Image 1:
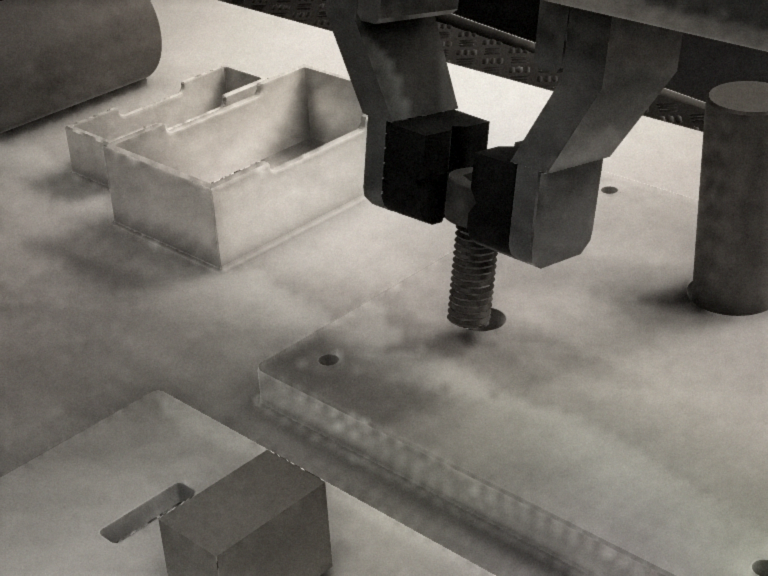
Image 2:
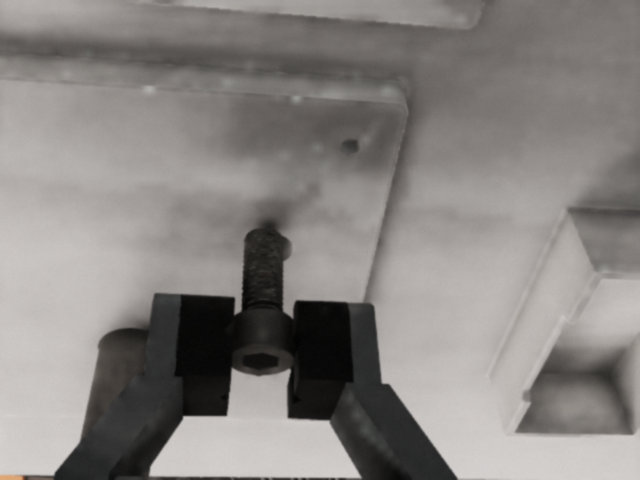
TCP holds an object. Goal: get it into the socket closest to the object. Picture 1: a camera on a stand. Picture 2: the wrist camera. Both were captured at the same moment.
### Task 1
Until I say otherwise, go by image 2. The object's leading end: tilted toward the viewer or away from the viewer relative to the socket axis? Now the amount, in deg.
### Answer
10° toward
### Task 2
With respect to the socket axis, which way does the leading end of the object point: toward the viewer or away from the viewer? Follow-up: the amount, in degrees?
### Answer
10° toward
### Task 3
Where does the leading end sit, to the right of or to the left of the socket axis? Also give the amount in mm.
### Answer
1.9 mm left
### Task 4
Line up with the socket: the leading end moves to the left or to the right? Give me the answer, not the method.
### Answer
Right
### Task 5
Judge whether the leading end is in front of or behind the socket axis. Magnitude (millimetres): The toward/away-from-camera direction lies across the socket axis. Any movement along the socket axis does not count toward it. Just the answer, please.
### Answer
7.0 mm in front
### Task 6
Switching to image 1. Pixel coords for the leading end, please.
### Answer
(468, 320)
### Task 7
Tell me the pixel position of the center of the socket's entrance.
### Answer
(482, 318)
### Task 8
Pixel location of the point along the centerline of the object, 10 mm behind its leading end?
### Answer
(473, 271)
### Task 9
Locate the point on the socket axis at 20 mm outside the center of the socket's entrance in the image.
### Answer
(480, 226)
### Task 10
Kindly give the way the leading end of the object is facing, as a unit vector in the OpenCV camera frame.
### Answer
[-0.07, 0.92, 0.38]
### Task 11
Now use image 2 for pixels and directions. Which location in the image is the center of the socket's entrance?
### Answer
(272, 249)
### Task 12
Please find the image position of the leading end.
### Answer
(263, 238)
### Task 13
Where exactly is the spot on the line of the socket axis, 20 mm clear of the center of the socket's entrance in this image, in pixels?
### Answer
(272, 320)
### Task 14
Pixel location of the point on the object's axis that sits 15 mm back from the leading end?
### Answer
(262, 300)
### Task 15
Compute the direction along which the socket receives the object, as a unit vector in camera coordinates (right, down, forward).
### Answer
[-0.05, -0.70, 0.71]
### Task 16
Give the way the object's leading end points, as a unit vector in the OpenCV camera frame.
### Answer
[-0.03, -0.81, 0.58]
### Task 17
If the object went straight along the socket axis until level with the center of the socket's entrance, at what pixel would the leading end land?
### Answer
(264, 226)
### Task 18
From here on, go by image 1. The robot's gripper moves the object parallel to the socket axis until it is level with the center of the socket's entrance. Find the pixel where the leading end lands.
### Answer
(468, 337)
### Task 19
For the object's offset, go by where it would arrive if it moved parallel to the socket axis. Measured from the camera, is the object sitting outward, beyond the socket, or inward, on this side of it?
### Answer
Inward
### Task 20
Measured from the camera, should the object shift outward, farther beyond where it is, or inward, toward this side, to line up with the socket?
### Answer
Outward
